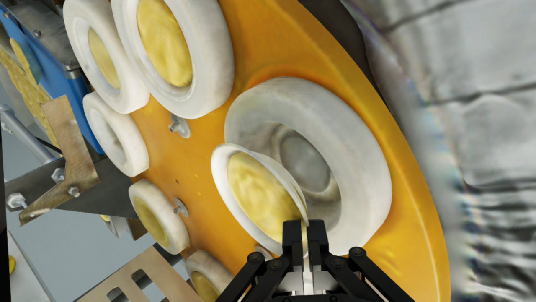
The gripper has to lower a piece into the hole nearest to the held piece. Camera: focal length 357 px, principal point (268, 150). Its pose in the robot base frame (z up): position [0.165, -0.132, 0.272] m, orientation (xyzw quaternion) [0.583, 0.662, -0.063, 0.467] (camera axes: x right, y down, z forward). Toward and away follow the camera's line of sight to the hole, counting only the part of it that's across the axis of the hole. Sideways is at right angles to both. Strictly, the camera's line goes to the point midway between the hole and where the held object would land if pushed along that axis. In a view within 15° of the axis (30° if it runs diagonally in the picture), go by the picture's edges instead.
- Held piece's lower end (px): (274, 188)
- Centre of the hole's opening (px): (287, 179)
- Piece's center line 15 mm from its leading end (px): (255, 204)
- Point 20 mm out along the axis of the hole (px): (261, 199)
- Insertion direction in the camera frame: [0.69, -0.46, 0.56]
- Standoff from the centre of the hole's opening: 4.4 mm
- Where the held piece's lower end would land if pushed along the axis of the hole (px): (279, 184)

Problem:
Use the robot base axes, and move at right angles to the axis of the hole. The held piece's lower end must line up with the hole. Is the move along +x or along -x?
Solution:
-x

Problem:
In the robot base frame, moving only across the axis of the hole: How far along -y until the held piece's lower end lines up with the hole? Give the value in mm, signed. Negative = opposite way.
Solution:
-6.6

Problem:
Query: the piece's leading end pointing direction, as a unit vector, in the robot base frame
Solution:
[-0.06, 0.00, -1.00]

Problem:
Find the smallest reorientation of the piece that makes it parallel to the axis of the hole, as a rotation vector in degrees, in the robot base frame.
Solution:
[0, -3, 0]

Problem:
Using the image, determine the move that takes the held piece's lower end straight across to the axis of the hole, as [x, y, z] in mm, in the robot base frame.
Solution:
[-6.8, 6.6, 0.0]

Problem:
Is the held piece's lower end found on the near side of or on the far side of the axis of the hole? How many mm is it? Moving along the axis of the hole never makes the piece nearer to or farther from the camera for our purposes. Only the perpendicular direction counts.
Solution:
Far side, 9.5 mm

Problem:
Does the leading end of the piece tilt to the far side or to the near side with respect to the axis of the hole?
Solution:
Near side

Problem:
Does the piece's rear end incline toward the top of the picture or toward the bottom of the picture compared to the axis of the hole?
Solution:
Down

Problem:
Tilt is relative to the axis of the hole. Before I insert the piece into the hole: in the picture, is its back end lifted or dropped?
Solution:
Dropped
